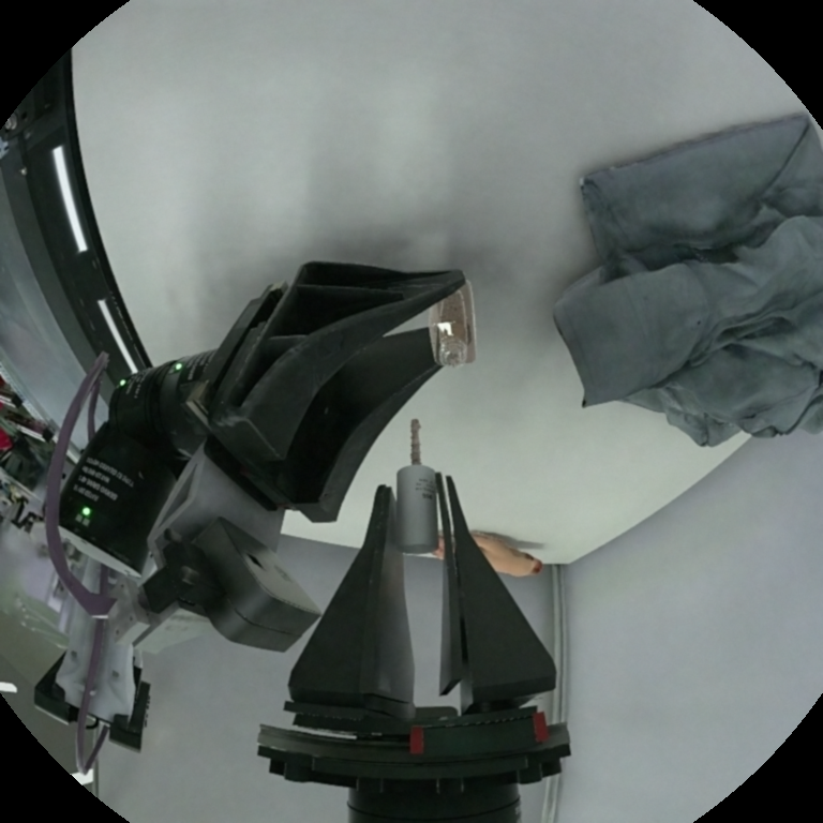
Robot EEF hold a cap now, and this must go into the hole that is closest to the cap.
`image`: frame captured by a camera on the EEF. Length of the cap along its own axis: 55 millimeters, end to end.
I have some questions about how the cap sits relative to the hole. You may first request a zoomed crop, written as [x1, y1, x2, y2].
[330, 320, 520, 510]
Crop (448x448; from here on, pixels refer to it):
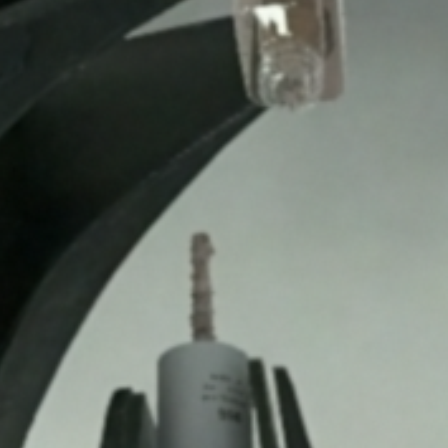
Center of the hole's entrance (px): (290, 93)
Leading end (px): (201, 234)
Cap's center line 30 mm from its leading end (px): (204, 389)
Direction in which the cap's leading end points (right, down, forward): [-0.01, -0.79, 0.62]
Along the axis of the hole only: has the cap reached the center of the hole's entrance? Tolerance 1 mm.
No
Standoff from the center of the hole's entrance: 21.0 mm
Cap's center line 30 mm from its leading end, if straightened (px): (185, 387)
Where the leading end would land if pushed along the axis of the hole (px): (209, 148)
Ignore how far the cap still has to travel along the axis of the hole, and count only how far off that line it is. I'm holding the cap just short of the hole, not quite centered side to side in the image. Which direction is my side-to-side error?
Leftward.
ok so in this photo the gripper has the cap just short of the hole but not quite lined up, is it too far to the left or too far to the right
too far to the left
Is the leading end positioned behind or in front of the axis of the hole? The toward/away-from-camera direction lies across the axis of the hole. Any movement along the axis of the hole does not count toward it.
Behind
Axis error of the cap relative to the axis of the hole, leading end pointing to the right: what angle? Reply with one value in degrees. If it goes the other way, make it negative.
-5
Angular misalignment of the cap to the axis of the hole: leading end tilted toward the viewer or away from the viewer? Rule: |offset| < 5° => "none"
none
